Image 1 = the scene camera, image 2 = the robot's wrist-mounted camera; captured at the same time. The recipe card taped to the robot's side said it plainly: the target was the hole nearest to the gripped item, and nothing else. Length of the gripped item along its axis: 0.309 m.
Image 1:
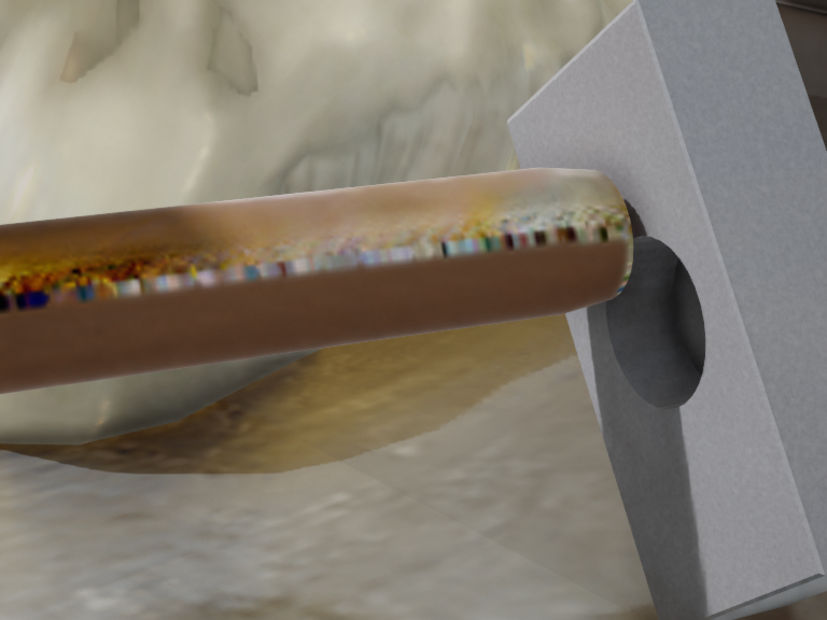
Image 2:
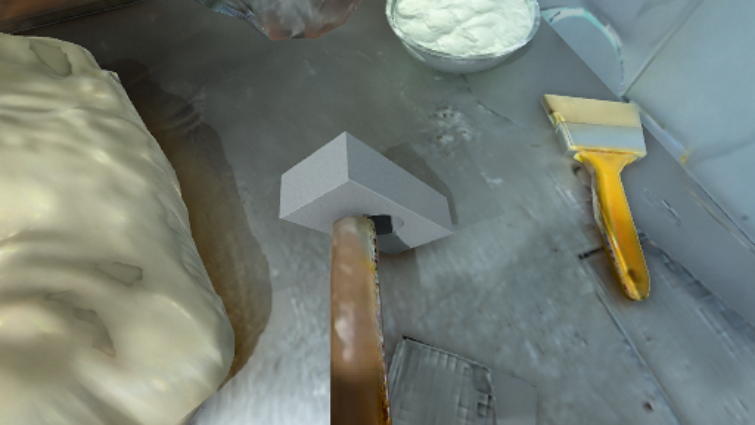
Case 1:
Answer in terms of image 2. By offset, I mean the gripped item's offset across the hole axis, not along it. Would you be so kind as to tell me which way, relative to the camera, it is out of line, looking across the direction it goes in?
Toward the camera

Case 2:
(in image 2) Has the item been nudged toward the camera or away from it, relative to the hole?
Toward it

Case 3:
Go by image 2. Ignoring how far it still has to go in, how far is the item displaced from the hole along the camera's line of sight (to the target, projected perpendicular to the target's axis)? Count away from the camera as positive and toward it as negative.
-11.9 mm

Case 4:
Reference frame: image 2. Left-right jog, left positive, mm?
-15.6 mm
